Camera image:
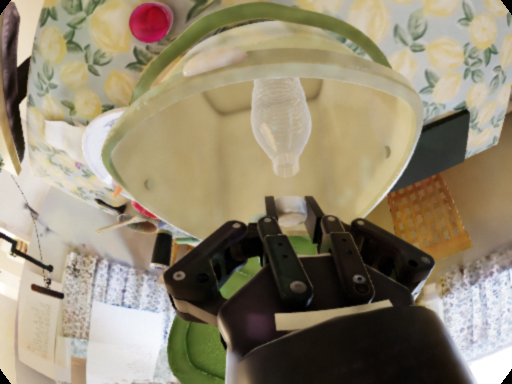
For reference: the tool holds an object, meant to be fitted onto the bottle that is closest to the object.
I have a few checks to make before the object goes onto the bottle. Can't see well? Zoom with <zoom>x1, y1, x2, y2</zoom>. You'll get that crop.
<zoom>250, 140, 350, 240</zoom>
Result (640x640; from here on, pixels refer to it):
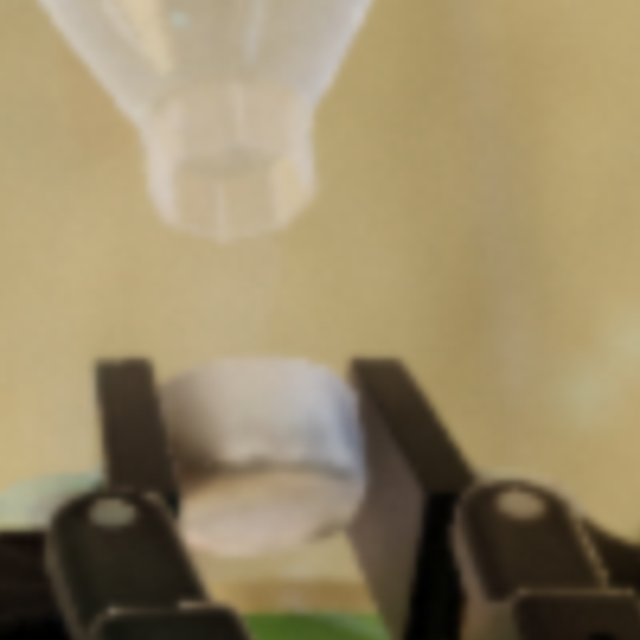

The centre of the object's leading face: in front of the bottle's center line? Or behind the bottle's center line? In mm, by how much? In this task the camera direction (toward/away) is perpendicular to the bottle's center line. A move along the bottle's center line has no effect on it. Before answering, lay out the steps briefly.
Leading end at (247, 411), bottle at (232, 191)
Gap along the axis ≈ 31.5 mm
Pushed straight on, it lands at (231, 208)
Its miss has a component of 16.3 px away from the viewer
Scale that way ≈ 4.38 px/mm
Offset = 16.3 / 4.38 = 3.7 mm
Final answer: behind, 3.7 mm
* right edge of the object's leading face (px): (359, 400)
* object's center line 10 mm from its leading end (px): (253, 482)
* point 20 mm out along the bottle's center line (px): (242, 317)
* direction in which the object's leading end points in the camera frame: [0.00, -0.84, 0.54]
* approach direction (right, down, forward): [0.01, -0.85, 0.52]
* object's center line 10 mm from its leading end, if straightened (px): (252, 483)
